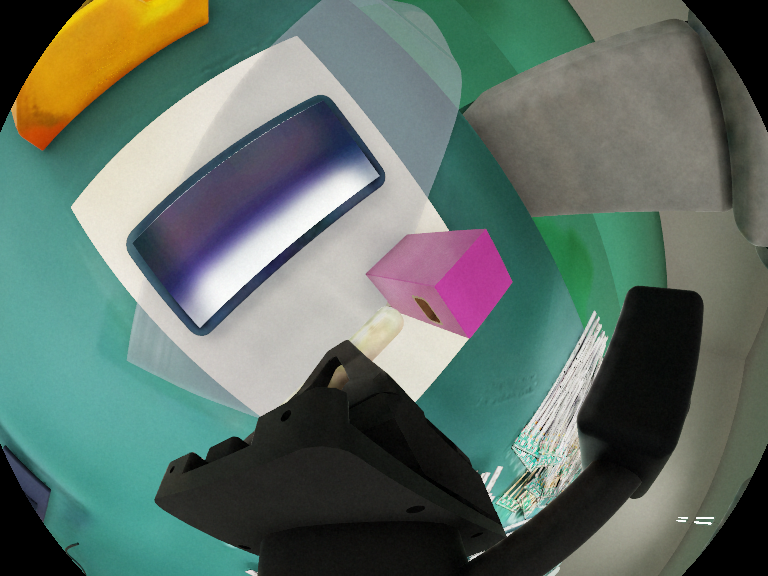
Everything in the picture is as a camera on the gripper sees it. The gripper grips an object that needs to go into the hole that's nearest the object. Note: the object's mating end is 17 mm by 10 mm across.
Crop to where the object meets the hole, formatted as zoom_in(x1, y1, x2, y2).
zoom_in(280, 250, 460, 430)
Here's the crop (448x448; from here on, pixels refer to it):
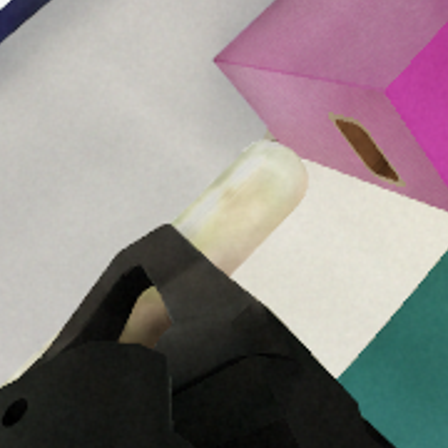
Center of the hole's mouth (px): (367, 150)
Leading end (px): (293, 156)
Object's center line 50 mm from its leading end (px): (133, 315)
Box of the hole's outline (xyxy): [330, 117, 403, 183]
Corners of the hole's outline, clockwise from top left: (330, 117), (361, 125), (403, 183), (372, 172)
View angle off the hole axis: 72.1°
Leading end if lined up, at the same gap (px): (330, 191)
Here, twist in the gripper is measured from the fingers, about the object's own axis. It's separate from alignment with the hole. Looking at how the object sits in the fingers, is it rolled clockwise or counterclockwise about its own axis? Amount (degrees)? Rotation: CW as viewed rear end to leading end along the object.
Clockwise, 7.2°
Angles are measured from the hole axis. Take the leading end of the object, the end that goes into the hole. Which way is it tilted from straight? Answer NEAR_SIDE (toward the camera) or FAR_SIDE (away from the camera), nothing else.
FAR_SIDE
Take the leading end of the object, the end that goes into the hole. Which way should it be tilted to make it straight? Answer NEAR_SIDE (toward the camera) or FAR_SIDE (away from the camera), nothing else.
NEAR_SIDE
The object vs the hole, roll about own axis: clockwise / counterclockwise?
Clockwise
